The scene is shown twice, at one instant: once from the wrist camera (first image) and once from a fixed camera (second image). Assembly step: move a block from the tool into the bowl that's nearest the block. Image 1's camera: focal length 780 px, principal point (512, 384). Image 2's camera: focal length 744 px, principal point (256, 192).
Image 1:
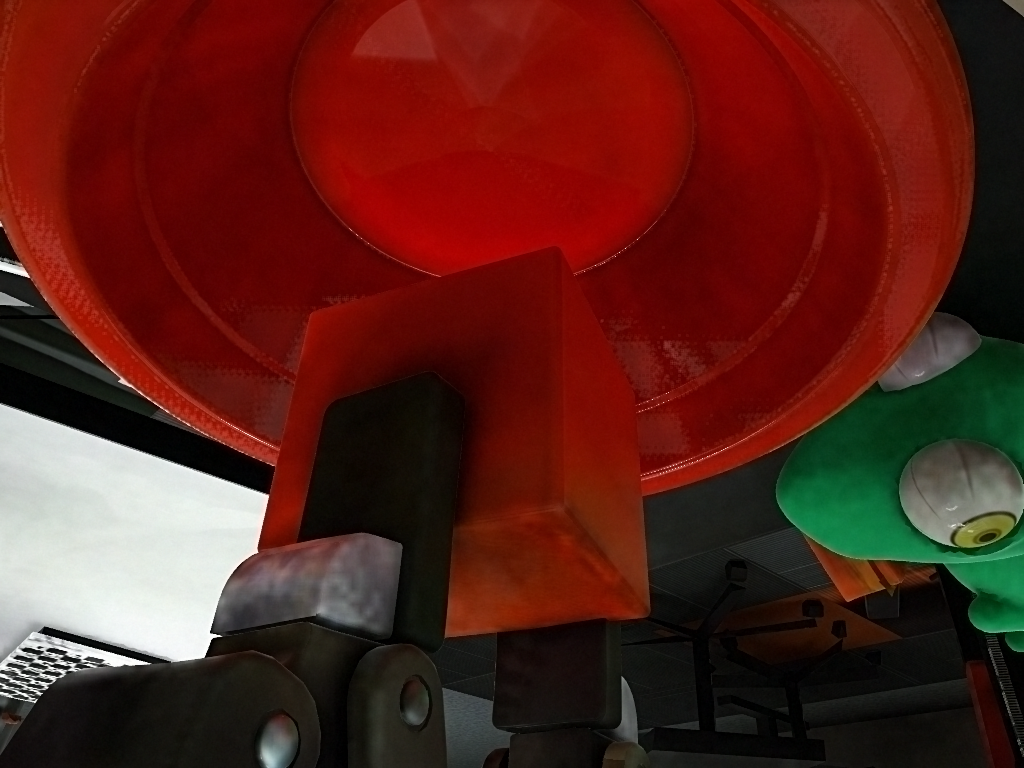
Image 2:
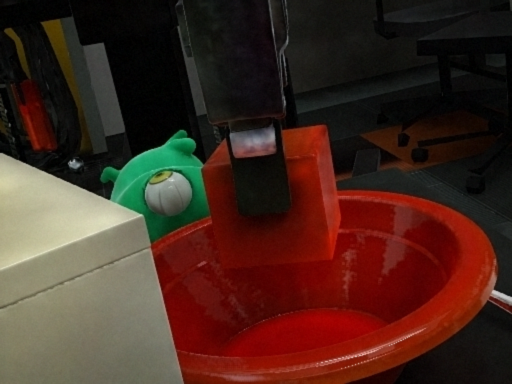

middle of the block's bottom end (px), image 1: (482, 353)
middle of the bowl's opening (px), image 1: (479, 313)
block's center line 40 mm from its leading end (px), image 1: (469, 552)
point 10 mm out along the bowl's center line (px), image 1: (475, 354)
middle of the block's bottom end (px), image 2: (284, 243)
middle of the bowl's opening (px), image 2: (287, 262)
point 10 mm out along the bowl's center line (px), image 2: (283, 242)
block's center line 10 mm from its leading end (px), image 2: (280, 223)
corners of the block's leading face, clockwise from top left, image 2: (243, 228), (341, 219), (332, 261), (221, 271)
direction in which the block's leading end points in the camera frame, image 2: [0.18, 0.93, 0.31]
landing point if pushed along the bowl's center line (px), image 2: (287, 260)
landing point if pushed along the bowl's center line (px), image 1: (485, 319)
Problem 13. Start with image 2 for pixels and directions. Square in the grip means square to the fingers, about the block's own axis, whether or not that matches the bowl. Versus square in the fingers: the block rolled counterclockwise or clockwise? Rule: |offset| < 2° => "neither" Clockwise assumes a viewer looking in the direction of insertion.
clockwise
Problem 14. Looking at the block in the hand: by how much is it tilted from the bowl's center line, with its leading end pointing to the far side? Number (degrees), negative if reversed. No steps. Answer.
-0.8
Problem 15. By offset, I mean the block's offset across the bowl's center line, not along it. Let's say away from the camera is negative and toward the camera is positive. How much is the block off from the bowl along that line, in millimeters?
-2.1 mm
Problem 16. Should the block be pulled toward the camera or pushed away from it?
pulled
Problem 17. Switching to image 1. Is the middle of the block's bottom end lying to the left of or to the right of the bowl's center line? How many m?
right, 0.0012 m
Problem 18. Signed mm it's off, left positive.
-1.2 mm
